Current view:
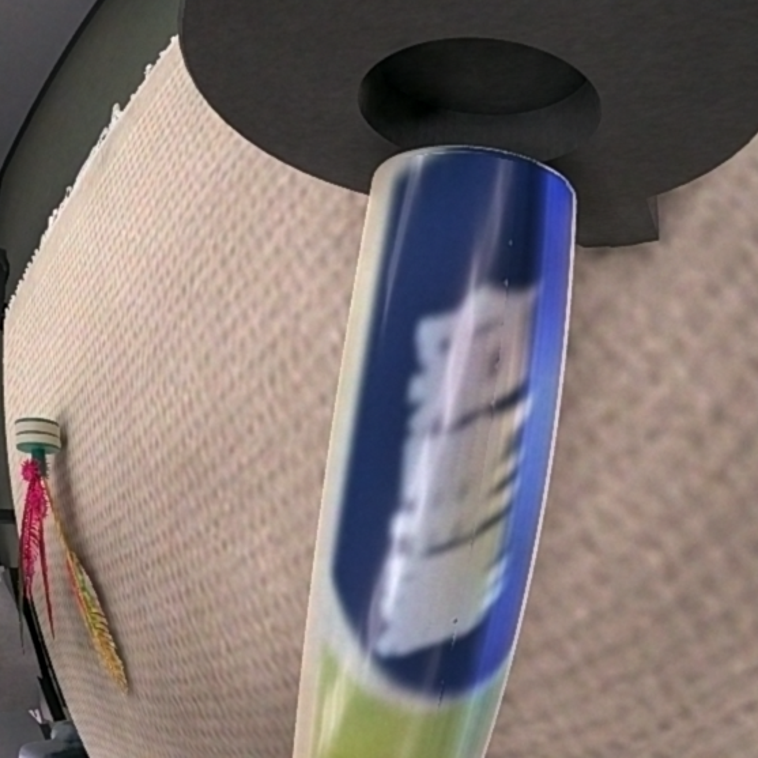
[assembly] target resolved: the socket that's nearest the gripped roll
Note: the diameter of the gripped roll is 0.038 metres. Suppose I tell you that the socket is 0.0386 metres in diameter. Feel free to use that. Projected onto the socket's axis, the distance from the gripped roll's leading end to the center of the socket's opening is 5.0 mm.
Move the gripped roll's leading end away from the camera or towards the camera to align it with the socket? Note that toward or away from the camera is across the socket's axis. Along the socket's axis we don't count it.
Towards
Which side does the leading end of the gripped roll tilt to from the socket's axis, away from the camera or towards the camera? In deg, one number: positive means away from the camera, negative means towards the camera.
-1
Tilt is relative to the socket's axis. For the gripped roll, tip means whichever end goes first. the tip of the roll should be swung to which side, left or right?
left
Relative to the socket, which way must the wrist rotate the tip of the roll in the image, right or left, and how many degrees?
Left, 2 degrees
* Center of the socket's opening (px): (479, 115)
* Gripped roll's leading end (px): (474, 187)
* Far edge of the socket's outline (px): (475, 166)
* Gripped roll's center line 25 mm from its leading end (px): (459, 320)
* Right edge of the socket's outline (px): (598, 126)
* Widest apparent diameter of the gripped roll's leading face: 201 px
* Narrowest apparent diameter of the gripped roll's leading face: 76 px
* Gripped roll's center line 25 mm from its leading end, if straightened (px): (463, 320)
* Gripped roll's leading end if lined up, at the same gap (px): (477, 142)
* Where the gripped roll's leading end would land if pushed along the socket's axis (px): (476, 163)
